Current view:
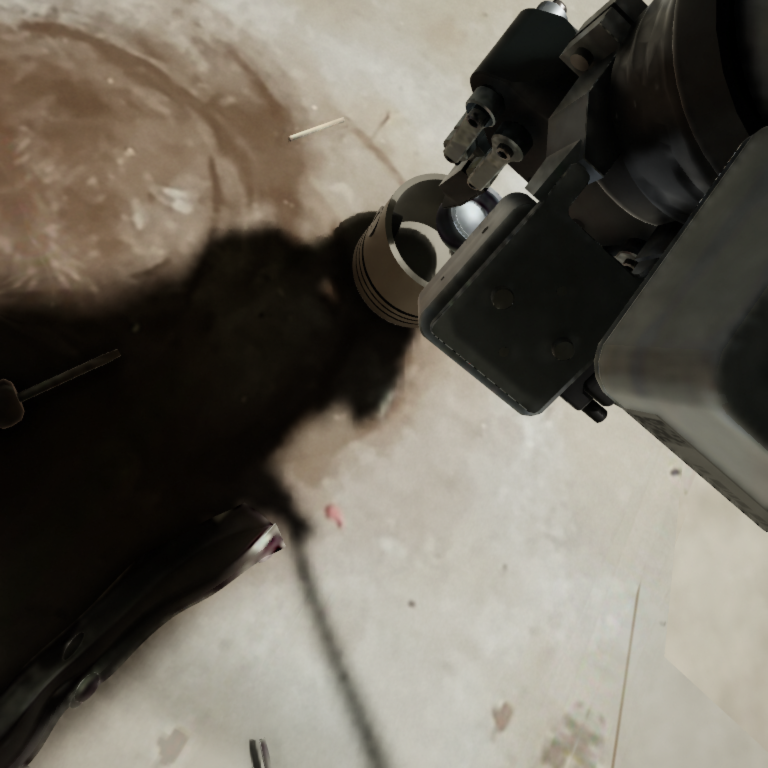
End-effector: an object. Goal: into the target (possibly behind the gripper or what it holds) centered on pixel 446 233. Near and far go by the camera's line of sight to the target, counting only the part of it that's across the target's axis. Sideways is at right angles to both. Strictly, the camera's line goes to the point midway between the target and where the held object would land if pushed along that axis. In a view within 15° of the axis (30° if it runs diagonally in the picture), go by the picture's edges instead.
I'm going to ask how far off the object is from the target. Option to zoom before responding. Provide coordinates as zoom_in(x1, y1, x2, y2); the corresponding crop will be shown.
zoom_in(360, 160, 570, 370)
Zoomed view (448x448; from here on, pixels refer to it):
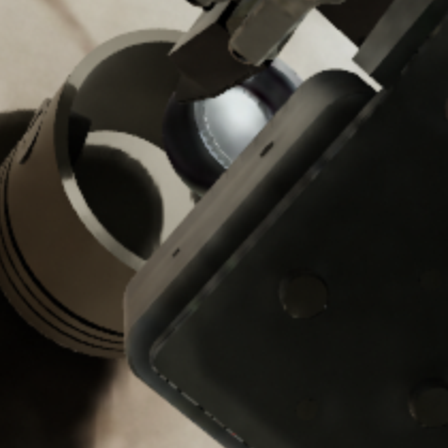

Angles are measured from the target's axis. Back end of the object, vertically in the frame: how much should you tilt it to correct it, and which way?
4°, up

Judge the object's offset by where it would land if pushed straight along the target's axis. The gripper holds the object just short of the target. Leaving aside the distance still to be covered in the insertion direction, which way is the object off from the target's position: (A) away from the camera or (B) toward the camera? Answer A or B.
A

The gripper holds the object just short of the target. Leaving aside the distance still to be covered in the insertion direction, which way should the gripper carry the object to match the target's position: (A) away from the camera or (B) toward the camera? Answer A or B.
B
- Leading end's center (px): (221, 141)
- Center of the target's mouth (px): (185, 157)
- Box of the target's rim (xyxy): [67, 41, 296, 275]
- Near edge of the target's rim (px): (107, 232)
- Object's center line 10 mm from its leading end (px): (244, 124)
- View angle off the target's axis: 36 deg
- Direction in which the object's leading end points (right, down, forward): [-0.38, 0.16, 0.91]
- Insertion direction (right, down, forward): [-0.34, 0.23, 0.91]
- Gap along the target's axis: 5 mm
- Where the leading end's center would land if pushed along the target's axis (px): (210, 151)
